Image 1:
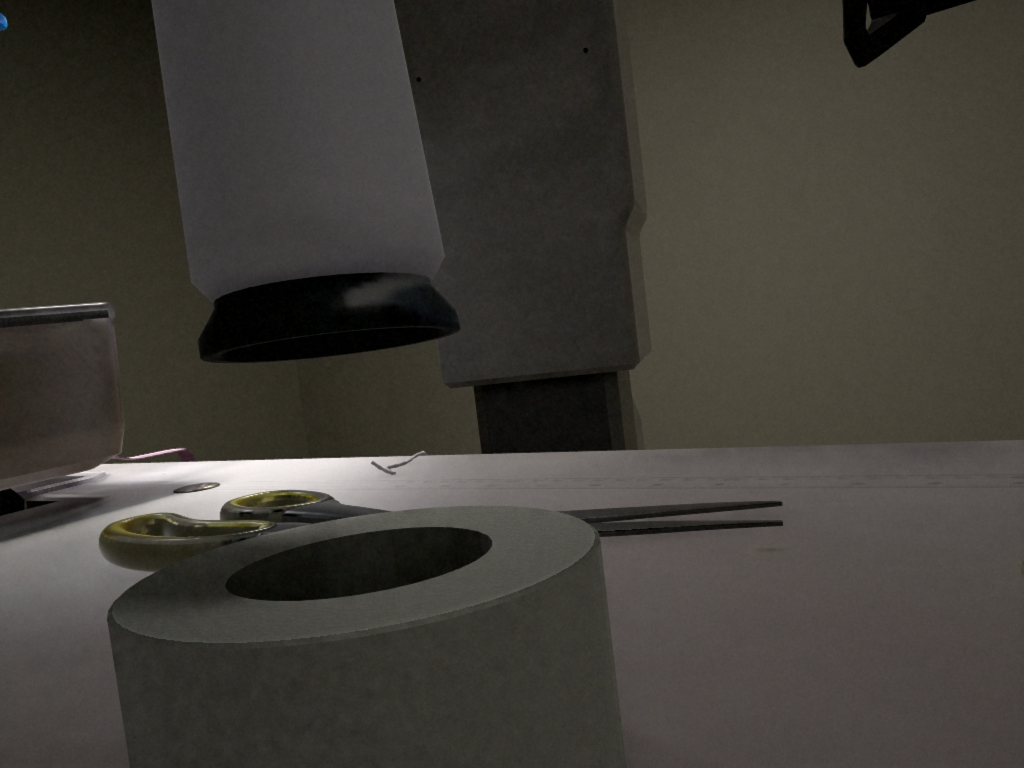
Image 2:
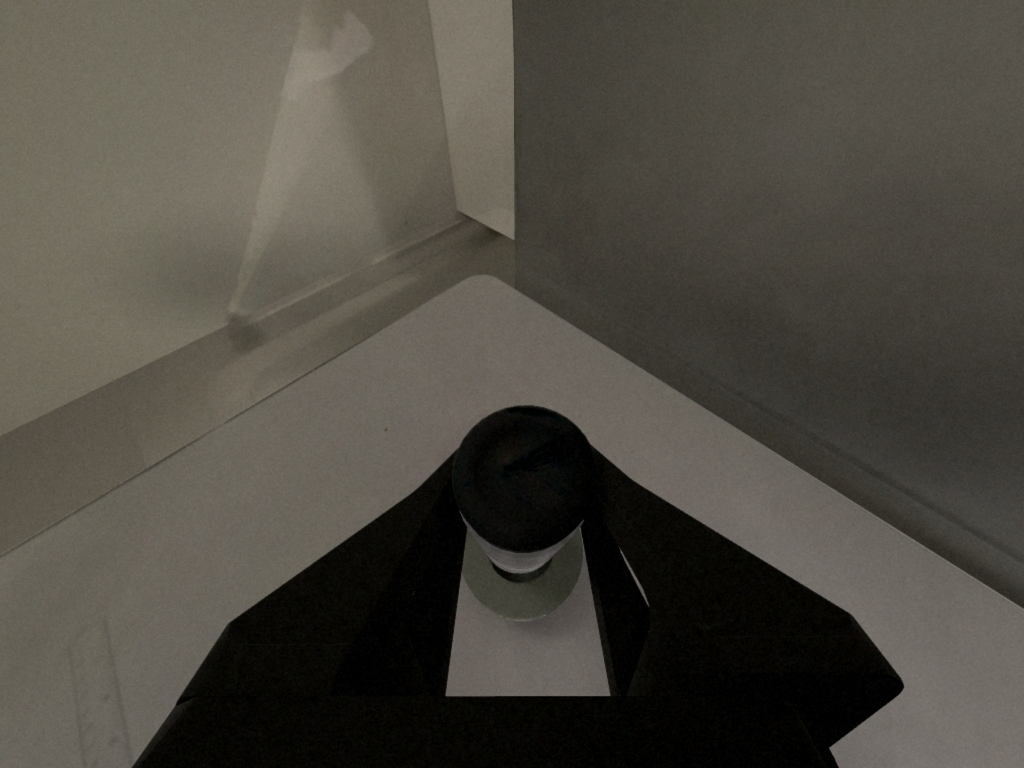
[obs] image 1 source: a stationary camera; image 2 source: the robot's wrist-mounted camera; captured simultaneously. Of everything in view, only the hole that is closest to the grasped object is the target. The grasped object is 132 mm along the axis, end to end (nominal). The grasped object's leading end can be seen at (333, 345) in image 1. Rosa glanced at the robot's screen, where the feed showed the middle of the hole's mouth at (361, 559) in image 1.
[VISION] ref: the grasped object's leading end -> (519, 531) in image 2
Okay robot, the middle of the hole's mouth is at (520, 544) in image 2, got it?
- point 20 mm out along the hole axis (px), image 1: (346, 445)
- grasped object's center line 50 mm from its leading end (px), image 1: (297, 56)
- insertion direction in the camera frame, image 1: [0.12, 0.99, 0.08]
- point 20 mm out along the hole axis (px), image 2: (520, 537)
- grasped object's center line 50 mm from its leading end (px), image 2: (516, 519)
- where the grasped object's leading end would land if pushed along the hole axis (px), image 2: (520, 545)
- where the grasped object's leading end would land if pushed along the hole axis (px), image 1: (362, 559)
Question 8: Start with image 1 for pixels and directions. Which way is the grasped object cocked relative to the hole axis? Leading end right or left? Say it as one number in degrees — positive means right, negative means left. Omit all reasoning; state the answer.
0
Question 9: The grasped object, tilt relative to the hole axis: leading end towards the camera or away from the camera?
towards
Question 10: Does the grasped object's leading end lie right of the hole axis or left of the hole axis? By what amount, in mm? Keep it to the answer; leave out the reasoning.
right, 0.1 mm
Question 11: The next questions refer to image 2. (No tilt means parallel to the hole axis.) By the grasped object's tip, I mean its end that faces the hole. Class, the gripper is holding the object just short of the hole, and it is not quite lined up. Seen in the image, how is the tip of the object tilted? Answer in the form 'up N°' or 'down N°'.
up 6°
